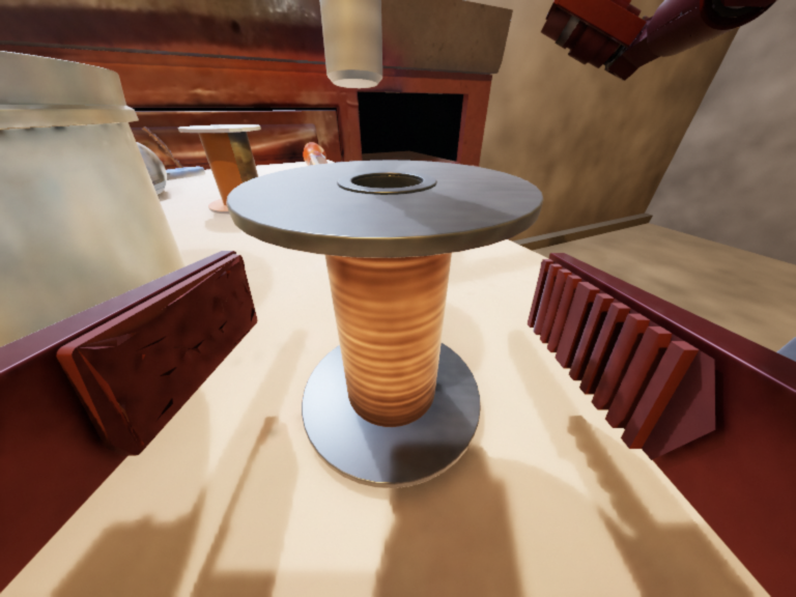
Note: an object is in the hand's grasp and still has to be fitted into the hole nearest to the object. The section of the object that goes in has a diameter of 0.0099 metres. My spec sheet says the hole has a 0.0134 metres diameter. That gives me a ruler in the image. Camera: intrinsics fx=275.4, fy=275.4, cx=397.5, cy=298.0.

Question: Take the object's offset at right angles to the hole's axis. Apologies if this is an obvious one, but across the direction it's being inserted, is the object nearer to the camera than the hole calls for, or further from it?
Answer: further

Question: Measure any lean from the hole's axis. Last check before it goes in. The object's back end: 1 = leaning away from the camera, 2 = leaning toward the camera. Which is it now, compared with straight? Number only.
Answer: 1

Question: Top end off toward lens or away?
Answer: away

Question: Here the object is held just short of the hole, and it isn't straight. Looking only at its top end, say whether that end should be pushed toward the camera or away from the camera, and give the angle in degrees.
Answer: Toward the camera, 7°

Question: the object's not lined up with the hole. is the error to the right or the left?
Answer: to the left
